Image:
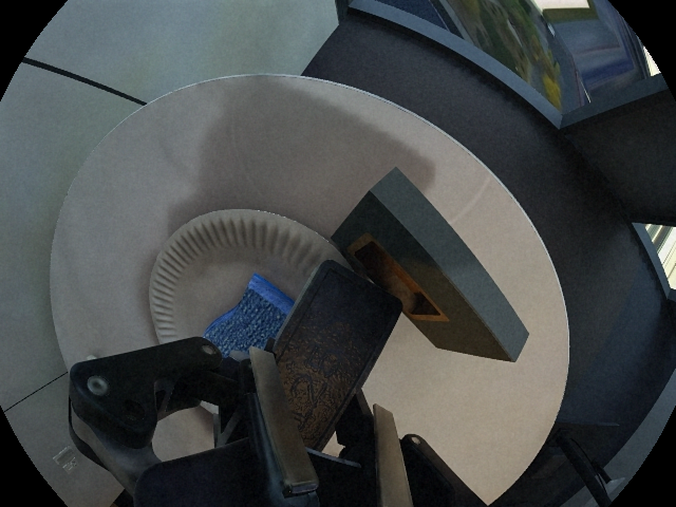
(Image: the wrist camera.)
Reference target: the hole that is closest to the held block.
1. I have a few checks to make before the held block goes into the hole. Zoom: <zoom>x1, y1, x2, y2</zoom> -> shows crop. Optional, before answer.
<zoom>90, 140, 440, 490</zoom>
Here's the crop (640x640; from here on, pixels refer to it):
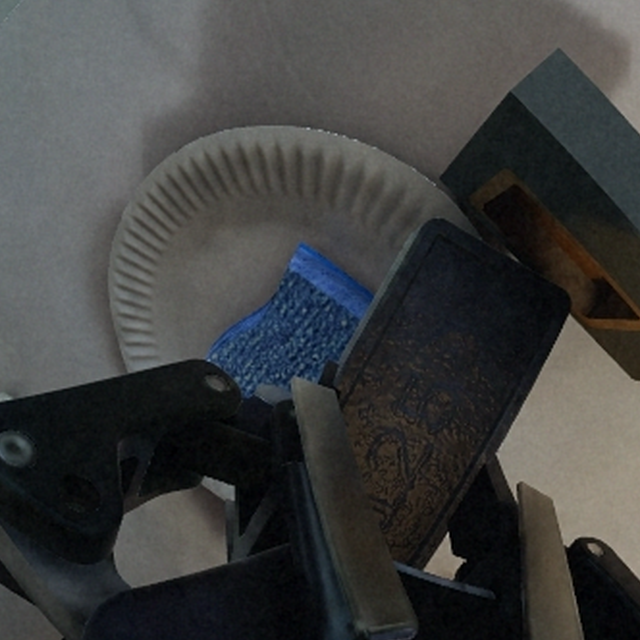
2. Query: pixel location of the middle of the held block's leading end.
(492, 258)
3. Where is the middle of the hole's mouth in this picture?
(556, 260)
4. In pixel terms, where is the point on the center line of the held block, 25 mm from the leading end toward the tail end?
(454, 329)
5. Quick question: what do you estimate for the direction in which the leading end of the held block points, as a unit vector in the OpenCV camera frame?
[0.48, -0.84, 0.25]
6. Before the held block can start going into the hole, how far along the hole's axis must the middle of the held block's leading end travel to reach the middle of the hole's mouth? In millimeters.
8.3 mm
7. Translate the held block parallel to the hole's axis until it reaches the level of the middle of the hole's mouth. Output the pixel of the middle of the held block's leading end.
(510, 239)
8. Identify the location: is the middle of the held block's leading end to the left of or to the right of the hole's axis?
left
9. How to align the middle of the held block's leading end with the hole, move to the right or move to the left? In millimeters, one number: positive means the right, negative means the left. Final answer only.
14.7
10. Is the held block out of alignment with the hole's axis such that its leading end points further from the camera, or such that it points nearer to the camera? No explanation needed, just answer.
nearer
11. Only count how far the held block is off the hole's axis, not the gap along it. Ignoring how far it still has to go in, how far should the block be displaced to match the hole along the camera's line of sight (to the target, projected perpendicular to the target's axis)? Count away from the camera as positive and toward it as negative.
-13.5 mm
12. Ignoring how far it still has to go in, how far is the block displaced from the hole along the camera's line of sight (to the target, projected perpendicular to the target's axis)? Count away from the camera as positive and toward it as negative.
+13.5 mm
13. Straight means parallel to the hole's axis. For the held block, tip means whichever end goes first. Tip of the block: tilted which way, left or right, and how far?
15° to the left
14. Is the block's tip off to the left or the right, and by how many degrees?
The left, 15°
